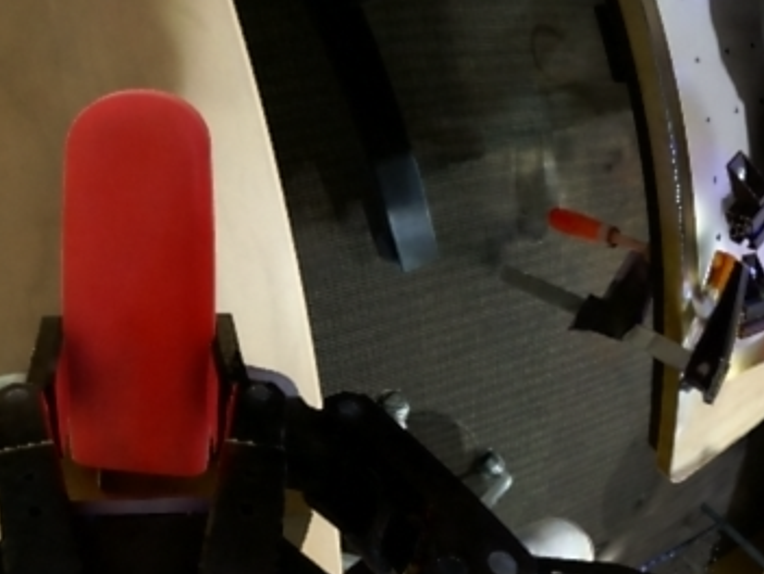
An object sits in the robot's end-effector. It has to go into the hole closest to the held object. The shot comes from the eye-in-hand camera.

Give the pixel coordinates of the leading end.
(141, 449)
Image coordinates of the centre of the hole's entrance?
(169, 464)
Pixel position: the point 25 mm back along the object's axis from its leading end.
(140, 383)
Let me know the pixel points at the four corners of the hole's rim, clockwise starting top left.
(97, 441), (233, 435), (246, 489), (97, 496)
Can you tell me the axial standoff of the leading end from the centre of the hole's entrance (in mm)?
5
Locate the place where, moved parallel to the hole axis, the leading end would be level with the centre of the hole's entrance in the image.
(141, 460)
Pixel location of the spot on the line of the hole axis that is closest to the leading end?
(169, 453)
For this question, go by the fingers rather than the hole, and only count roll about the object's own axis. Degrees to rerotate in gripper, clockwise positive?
-9°
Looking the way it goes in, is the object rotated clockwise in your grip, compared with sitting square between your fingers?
Yes
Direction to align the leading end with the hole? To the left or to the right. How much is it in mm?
9 mm right
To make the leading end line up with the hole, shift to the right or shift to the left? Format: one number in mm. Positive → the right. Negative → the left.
+9
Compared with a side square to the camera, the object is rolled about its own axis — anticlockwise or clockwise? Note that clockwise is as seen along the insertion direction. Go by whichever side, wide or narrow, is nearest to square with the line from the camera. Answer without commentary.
clockwise
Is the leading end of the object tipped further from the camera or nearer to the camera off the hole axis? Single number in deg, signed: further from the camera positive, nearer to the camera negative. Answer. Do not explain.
-4
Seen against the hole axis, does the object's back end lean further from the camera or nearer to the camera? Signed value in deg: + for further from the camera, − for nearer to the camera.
+4
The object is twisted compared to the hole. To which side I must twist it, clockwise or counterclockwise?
Counterclockwise
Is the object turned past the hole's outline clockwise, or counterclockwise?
clockwise
